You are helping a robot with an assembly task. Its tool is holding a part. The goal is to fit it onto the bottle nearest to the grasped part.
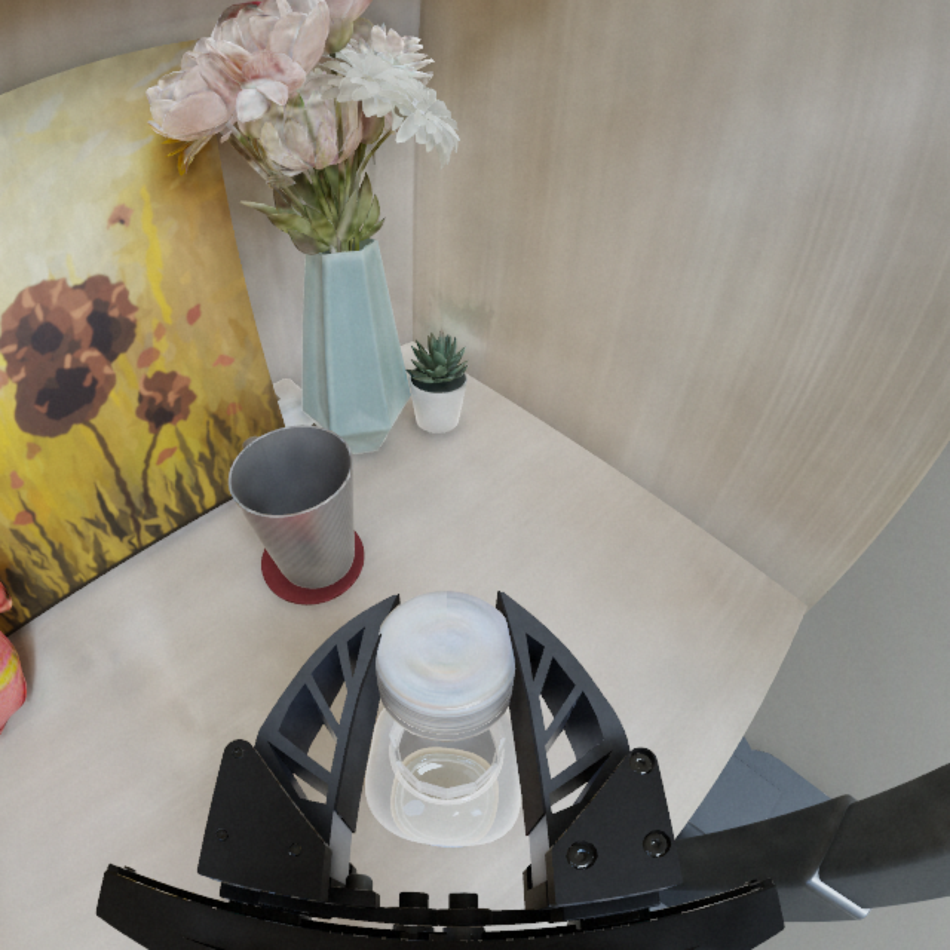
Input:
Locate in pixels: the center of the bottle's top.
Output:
[447, 737]
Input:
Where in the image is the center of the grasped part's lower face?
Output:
[446, 679]
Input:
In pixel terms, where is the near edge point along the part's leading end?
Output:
[443, 742]
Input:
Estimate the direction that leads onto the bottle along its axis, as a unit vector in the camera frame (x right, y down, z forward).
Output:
[-0.06, 0.70, 0.71]
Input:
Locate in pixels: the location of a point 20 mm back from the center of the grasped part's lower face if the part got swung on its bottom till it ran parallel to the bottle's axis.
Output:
[446, 652]
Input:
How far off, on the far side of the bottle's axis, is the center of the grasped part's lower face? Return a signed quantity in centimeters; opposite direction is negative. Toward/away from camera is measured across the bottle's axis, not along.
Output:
1.59
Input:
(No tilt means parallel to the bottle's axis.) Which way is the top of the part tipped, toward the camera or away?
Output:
away
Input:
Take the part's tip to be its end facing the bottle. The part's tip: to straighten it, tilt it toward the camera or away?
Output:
Away, by 5.2°.
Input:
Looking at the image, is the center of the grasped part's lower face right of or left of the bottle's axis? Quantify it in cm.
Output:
left, 0.09 cm
